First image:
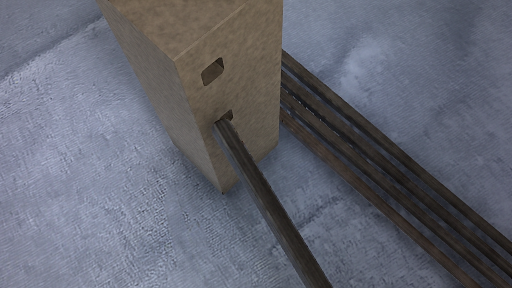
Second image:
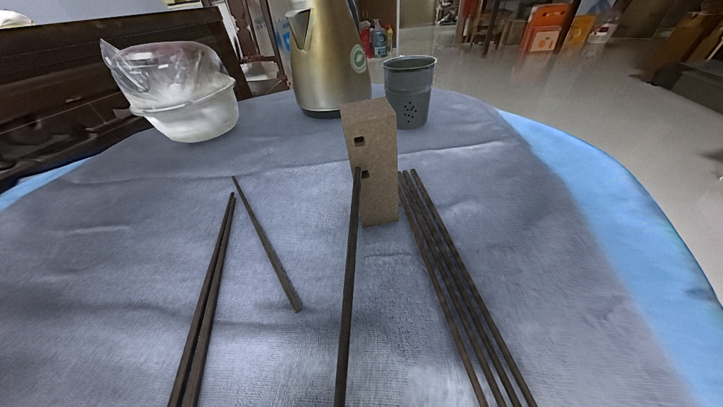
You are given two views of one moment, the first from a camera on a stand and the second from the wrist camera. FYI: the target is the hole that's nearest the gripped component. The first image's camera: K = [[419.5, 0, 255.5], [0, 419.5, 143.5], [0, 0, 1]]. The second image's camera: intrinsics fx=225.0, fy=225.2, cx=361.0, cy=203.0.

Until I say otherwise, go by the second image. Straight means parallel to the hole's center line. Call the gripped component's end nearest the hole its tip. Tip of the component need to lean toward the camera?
No
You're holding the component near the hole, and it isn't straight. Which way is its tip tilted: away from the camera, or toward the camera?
toward
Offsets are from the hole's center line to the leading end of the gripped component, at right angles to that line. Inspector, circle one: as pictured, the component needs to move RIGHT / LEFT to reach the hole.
Right
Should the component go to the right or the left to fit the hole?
It should go to the right.
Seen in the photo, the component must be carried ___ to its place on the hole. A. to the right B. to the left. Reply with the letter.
A
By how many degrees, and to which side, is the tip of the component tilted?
13° to the right
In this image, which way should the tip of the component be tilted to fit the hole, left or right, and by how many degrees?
Left, 13 degrees
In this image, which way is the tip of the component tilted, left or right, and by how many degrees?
Right, 13 degrees
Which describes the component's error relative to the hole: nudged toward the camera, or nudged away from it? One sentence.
It's nudged toward the camera.
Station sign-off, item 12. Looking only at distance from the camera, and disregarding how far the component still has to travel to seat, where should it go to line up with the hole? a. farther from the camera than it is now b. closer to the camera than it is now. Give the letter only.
a
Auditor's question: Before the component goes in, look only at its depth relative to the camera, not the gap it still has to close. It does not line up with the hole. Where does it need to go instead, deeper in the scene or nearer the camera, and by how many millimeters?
Deeper in the scene, 10.0 mm
